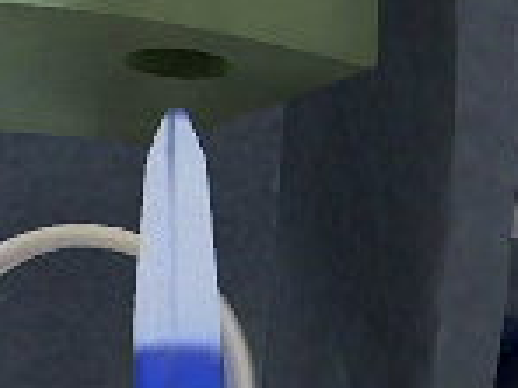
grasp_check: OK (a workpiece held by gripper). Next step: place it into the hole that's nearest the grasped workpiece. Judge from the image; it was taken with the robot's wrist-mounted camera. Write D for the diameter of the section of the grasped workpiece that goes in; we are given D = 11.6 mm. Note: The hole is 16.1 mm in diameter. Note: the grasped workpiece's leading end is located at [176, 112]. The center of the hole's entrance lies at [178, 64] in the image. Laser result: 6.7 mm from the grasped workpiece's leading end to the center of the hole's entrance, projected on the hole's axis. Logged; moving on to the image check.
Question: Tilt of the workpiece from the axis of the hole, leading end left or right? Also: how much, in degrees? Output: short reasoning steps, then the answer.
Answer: Leading end at [176, 112]
30 mm back along its center line: [177, 312]
If it were straight, that would be at [160, 314]
The difference has a component of 16.1 px right
At about 7.12 px/mm, that's 16.1 / 7.12 = 2.3 mm
Its rear end leans asin(2.3 / 30) = 4° that way, so its leading end points left
Answer: left, 4°
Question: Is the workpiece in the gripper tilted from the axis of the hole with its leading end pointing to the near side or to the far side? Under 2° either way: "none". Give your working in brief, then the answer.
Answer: If it were straight, the workpiece would be seen about 78° from end-on
It's seen about 61° from end-on
Its rear end leans 78 - 61 = 17° to the near side, so its leading end points to the far side
Answer: far side
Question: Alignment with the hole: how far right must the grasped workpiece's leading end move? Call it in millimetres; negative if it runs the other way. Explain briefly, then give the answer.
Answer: Leading end at [176, 112], hole at [178, 64]
Gap along the axis ≈ 6.7 mm
Pushed straight in, it lands at [179, 69]
Its miss has a component of 1.6 px right
Scale that way ≈ 6.88 px/mm
Offset = 1.6 / 6.88 = 0.2 mm
Answer: -0.2
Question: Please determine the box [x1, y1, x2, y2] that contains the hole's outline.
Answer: [122, 47, 234, 79]
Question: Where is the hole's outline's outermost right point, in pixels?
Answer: [234, 69]
